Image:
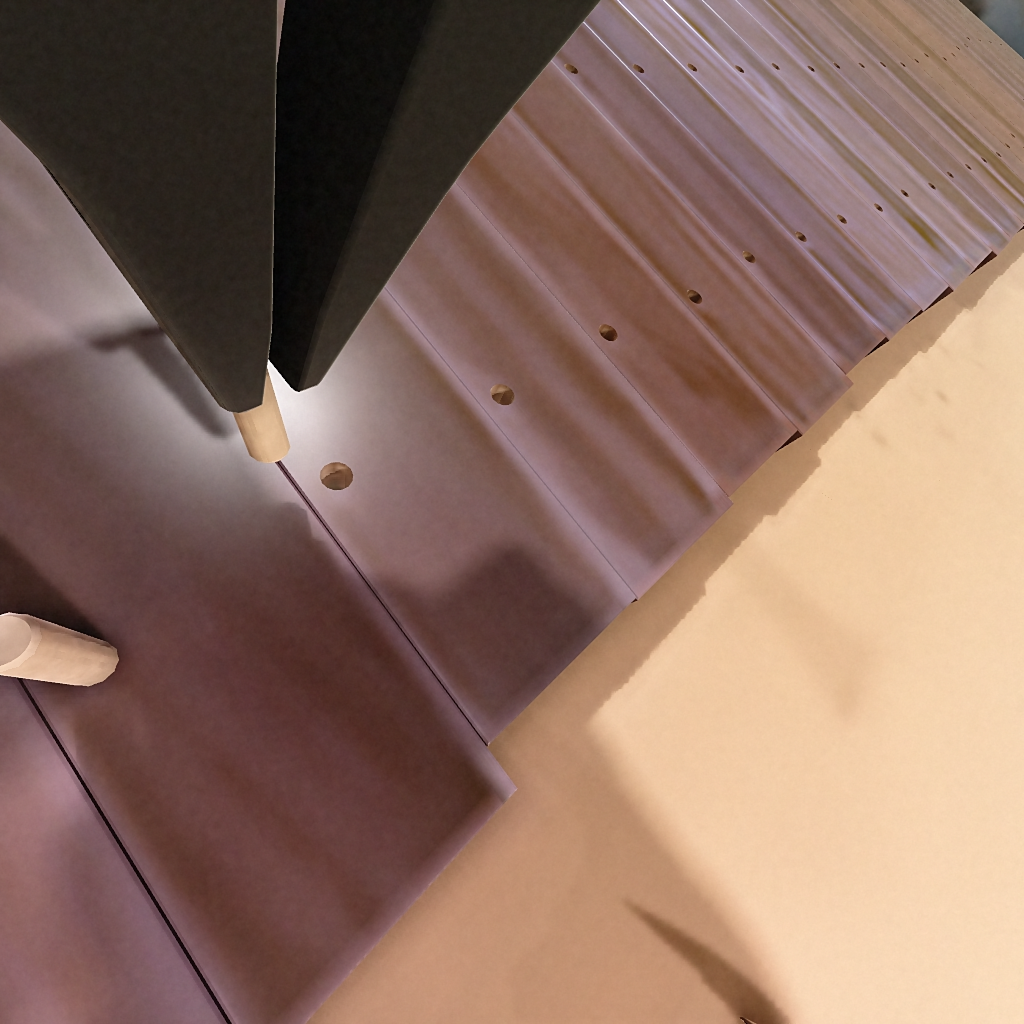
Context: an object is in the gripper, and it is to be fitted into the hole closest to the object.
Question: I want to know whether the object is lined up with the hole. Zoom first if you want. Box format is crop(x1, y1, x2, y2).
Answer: crop(170, 350, 400, 580)
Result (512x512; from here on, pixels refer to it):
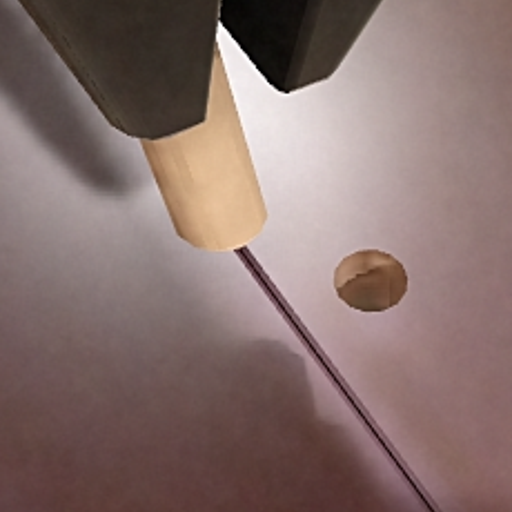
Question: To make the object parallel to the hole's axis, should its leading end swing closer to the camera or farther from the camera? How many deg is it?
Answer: 14 degrees farther
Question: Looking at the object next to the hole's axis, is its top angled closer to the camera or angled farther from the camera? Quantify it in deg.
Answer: 14 degrees farther
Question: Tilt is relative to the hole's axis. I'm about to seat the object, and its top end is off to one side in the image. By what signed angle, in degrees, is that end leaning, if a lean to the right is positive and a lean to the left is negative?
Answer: -5°
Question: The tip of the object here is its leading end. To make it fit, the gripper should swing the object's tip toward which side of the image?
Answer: Left
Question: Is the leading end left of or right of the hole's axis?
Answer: Left
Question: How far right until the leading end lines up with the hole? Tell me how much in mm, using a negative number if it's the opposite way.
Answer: 9
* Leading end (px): x=223, y=225
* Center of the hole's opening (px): x=371, y=280
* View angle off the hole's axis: 27 degrees
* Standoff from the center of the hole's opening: 10 mm
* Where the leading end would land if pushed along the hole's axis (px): x=239, y=289
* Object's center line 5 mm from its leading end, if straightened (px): x=213, y=185
